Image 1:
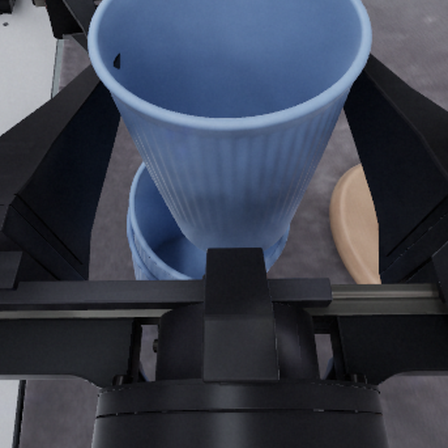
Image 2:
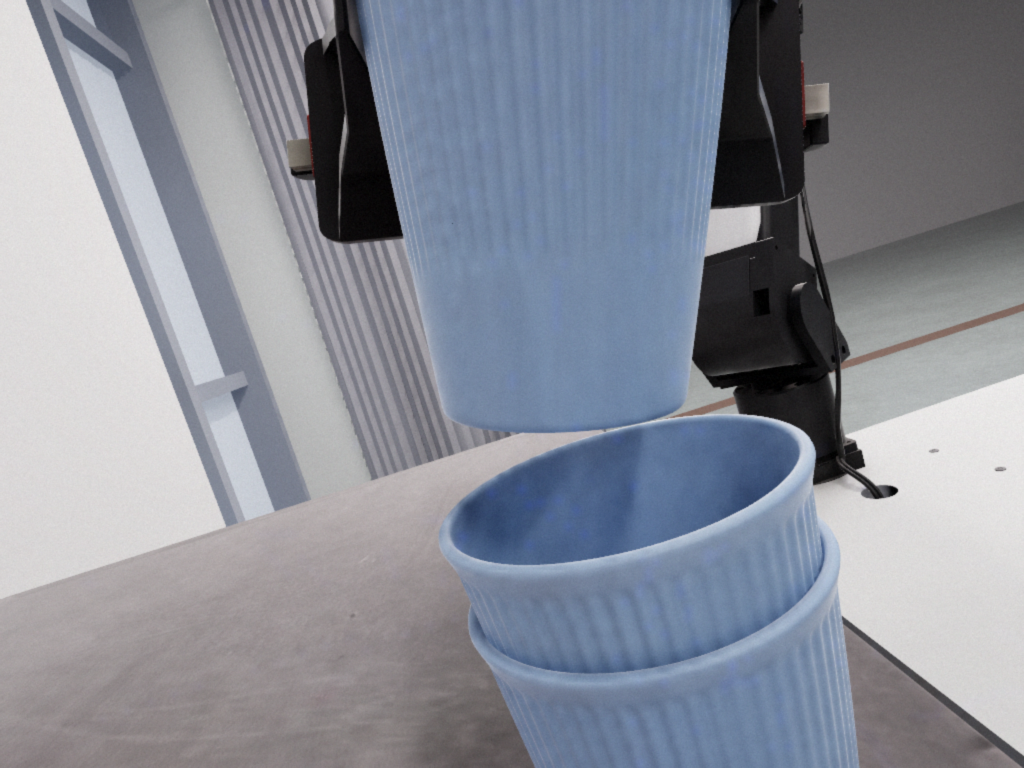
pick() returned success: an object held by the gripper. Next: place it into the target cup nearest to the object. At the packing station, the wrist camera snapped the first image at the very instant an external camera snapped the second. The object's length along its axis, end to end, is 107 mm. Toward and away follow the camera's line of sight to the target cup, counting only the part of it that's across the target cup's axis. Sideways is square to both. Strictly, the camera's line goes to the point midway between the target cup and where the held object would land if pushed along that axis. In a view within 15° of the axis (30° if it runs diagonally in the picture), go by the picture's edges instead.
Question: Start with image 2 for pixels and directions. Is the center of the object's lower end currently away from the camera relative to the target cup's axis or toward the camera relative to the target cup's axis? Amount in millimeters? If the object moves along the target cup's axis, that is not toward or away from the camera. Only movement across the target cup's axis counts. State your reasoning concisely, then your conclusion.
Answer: Image 2: lower end at (563,403), target cup at (614,477)
Image 1: lower end at (233,198), target cup at (212,199)
Let g be the gap along the axis, d the offset away from image 2's camera, and s the offset to the right in image 2
s ≈ -6.5 mm
In image 2 it looks 19.2 mm out along the axis: 0.95 g + 0.31 d + 0.01 s = 19.2
In image 1 it looks 3.9 mm out along the axis: 0.49 g - 0.82 d - 0.3 s = 3.9
Solving: g = 17.6 mm, d = 8.2 mm
Answer: 8.2 mm away
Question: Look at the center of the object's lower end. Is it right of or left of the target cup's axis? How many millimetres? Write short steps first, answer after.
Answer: Lower end at (563,403), target cup at (614,477)
Gap along the axis ≈ 17.6 mm
Pushed straight in, it lands at (583,473)
Its miss has a component of 28.4 px left
Scale that way ≈ 4.37 px/mm
Offset = 28.4 / 4.37 = 6.5 mm
Answer: 6.5 mm left
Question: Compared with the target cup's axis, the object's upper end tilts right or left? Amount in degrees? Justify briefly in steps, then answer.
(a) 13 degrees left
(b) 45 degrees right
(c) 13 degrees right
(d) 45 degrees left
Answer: Lower end at (563,403)
50 mm back along its center line: (551,181)
If it were straight, that would be at (500,191)
The difference has a component of 51.7 px right
At about 4.55 px/mm, that's 51.7 / 4.55 = 11.4 mm
Its upper end leans asin(11.4 / 50) = 13° that way, so its lower end points left
Answer: c
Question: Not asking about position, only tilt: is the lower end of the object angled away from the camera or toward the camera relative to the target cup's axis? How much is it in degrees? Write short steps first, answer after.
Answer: If it were straight, the object would be seen about 79° from end-on
It's seen about 78° from end-on
Its upper end leans 79 - 78 = 1° toward the camera, so its lower end points away from the camera
Answer: 1 degree away
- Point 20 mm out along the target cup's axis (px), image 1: (219,179)
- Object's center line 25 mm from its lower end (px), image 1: (232,169)
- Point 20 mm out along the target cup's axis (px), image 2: (589,392)
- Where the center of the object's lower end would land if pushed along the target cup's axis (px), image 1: (225,216)
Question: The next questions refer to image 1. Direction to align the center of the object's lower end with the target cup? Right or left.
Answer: Left
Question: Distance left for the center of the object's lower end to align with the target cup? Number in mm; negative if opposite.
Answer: 9.2
